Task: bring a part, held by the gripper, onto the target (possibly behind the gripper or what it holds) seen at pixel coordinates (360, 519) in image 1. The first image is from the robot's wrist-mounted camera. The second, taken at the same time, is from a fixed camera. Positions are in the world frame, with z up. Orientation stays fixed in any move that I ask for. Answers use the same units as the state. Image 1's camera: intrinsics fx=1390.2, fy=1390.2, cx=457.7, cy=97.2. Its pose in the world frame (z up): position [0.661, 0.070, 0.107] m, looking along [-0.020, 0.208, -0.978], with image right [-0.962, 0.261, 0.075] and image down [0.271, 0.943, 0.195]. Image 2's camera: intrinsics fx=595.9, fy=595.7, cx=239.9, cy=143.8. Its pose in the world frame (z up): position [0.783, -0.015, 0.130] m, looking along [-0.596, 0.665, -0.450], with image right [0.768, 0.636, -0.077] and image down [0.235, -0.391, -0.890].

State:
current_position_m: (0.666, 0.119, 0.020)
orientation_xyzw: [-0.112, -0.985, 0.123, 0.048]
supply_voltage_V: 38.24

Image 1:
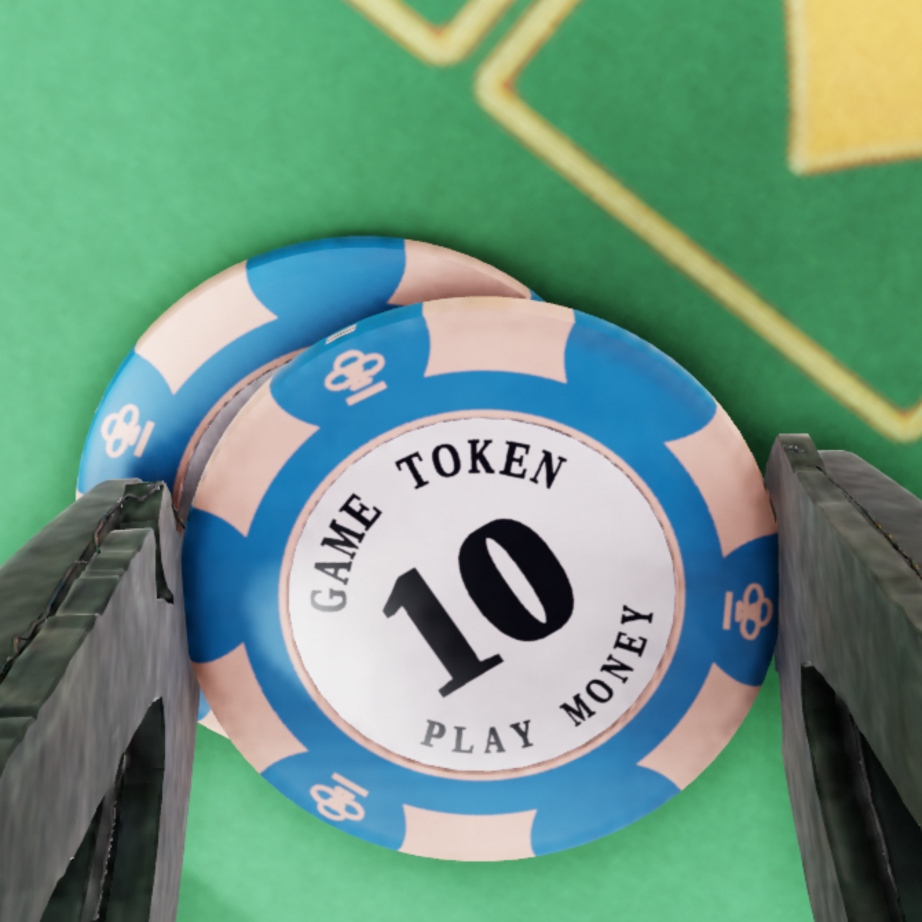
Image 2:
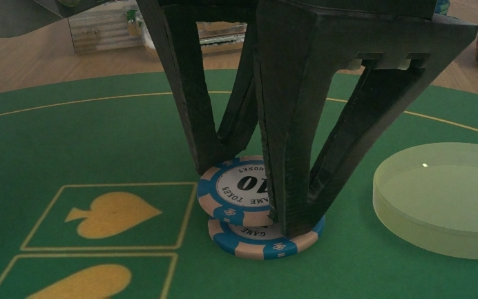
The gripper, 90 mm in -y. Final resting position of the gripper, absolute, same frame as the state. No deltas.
(0.666, 0.029, 0.020)
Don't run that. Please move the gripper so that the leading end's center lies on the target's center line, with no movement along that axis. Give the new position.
(0.673, 0.115, 0.020)
